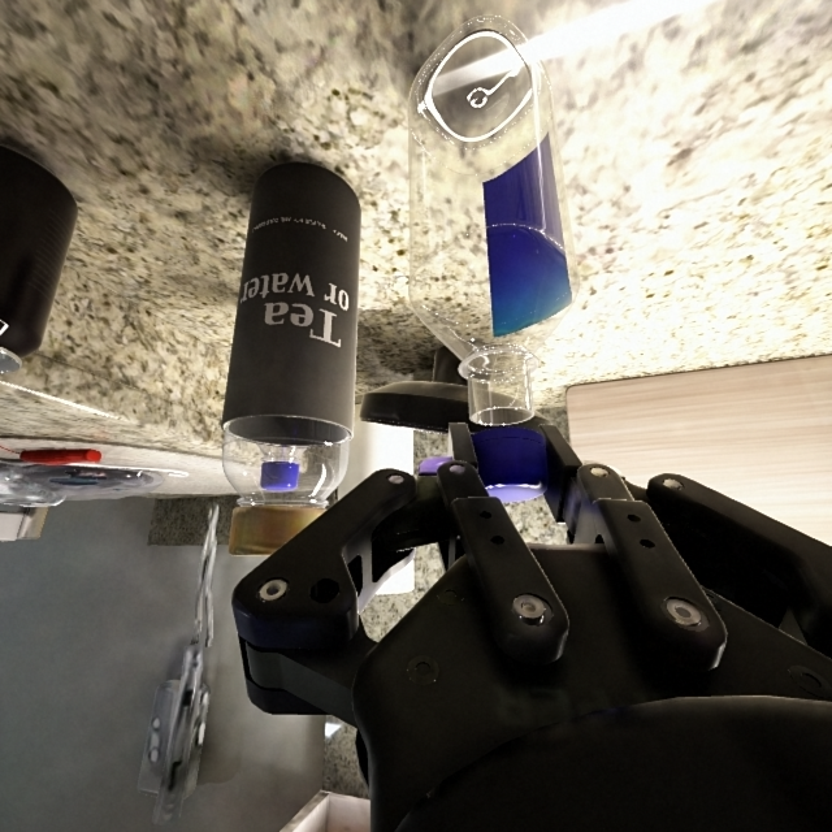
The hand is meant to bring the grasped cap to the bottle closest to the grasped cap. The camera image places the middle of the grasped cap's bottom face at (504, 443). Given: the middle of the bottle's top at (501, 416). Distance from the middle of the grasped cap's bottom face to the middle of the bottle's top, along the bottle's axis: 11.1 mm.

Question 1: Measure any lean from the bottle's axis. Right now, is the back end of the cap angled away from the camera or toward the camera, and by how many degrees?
Toward the camera, 9 degrees
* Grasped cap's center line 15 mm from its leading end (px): (506, 480)
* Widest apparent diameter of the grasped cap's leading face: 80 px
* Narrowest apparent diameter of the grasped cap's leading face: 30 px
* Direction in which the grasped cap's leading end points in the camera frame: [0.02, -0.90, 0.44]
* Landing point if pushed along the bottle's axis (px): (502, 415)
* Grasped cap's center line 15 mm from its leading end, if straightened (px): (507, 482)
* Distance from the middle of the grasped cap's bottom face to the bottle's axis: 2 mm
